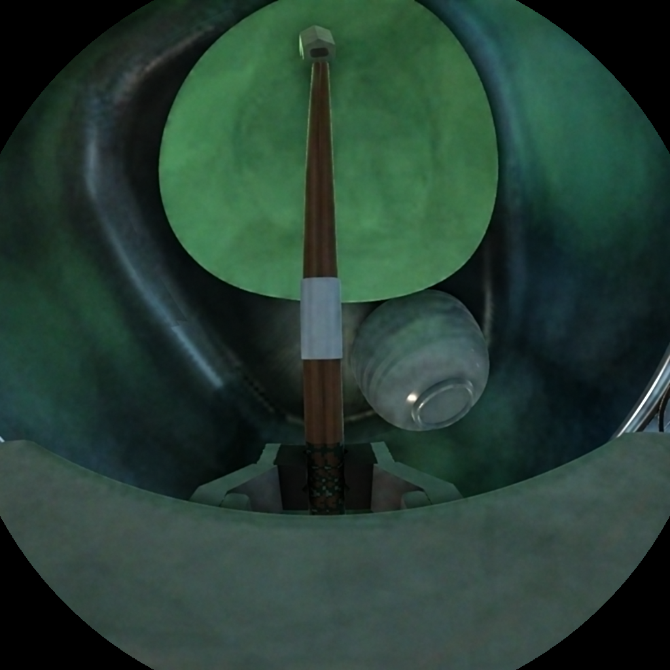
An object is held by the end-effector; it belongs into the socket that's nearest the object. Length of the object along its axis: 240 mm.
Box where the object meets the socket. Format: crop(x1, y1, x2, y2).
crop(270, 0, 370, 100)
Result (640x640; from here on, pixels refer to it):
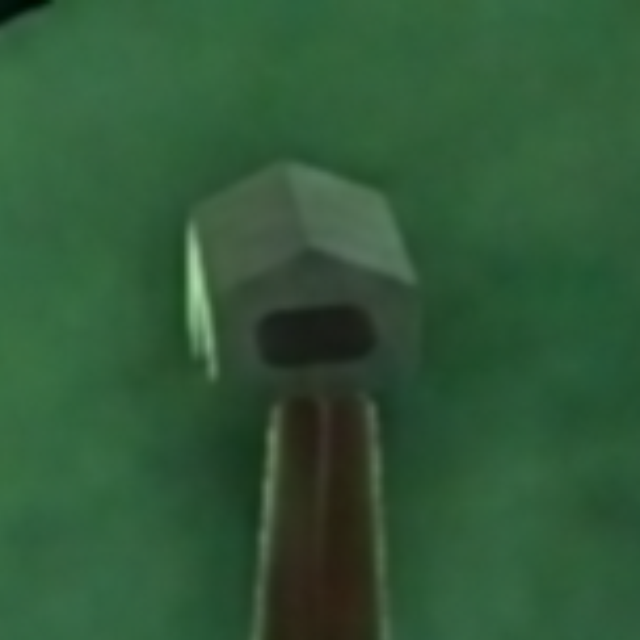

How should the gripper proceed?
Swing the object's tail end 6.2° right, pivoting on its leading end. Shift the object 0.8 mm right and 3.7 mm closer to the camera. Then push it straight in.
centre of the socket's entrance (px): (314, 336)
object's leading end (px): (323, 410)
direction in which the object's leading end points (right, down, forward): [-0.02, -1.00, 0.02]

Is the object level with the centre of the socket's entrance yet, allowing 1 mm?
no
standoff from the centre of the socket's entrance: 7.8 mm
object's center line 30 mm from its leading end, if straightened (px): (370, 599)
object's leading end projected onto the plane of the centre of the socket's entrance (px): (313, 370)
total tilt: 6.4°
